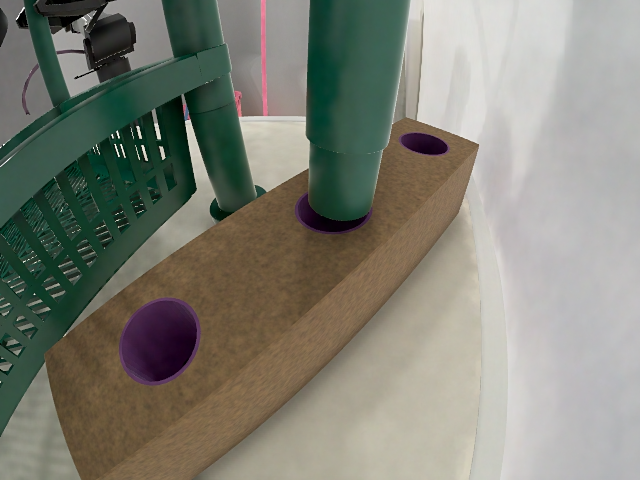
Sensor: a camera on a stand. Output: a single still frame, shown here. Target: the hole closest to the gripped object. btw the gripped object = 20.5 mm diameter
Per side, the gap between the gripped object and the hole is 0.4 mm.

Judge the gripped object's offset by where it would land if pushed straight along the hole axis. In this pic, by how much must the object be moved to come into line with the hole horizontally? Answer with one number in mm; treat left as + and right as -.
+2.0 mm
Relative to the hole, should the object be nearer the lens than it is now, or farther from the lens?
Farther
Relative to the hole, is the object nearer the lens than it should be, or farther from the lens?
Nearer
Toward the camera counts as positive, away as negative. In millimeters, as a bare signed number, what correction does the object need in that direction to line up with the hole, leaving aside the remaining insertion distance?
-1.0
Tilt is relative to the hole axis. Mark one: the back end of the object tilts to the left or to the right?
right
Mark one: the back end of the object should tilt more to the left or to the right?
left
